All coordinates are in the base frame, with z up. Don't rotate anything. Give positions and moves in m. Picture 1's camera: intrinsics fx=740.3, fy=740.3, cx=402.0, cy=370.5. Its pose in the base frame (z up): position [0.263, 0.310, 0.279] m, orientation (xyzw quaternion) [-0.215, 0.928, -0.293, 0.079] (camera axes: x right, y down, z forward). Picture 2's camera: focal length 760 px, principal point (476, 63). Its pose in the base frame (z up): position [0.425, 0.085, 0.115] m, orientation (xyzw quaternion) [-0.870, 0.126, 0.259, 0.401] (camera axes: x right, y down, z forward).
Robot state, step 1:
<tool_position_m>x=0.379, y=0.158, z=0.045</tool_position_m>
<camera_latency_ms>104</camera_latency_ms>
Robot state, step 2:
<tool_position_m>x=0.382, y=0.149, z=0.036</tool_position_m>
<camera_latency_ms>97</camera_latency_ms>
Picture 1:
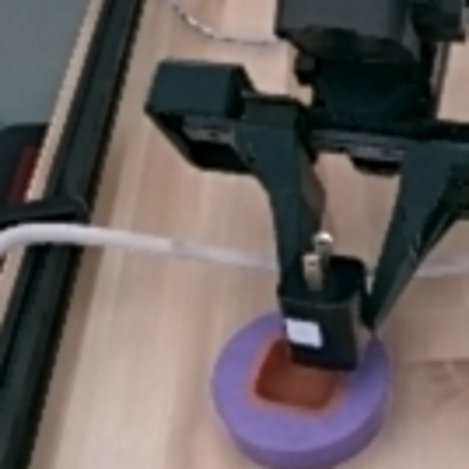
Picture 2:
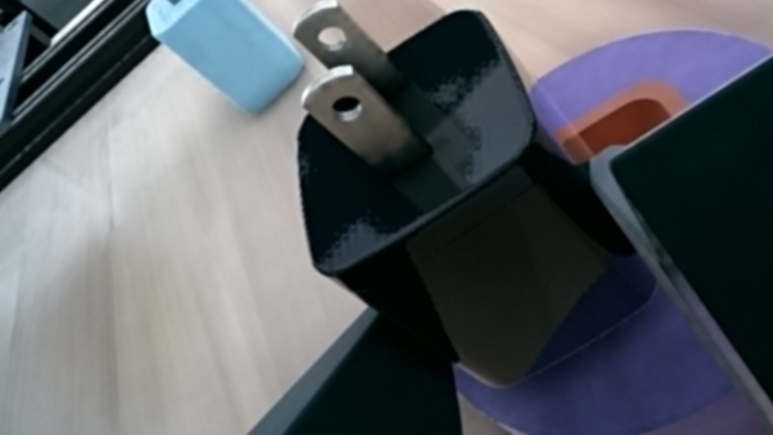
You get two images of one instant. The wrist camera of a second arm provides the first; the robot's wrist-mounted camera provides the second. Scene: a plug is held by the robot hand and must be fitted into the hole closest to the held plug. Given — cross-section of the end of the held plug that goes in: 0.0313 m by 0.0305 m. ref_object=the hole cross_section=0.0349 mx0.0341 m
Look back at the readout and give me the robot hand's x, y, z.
x=0.382, y=0.149, z=0.036
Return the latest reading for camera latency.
97 ms
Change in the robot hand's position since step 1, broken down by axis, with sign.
x=0.003, y=-0.009, z=-0.009
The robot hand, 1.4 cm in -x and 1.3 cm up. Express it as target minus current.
x=-0.014, y=0.000, z=0.013
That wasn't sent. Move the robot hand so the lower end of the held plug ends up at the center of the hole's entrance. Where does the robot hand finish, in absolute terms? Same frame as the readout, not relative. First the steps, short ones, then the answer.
Now at x=0.382, y=0.149, z=0.036
Move by x=0.008, y=0.014, z=-0.008
x: 0.382 + 0.008 = 0.390
y: 0.149 + 0.014 = 0.163
z: 0.036 - 0.008 = 0.028
So: x=0.390, y=0.163, z=0.028
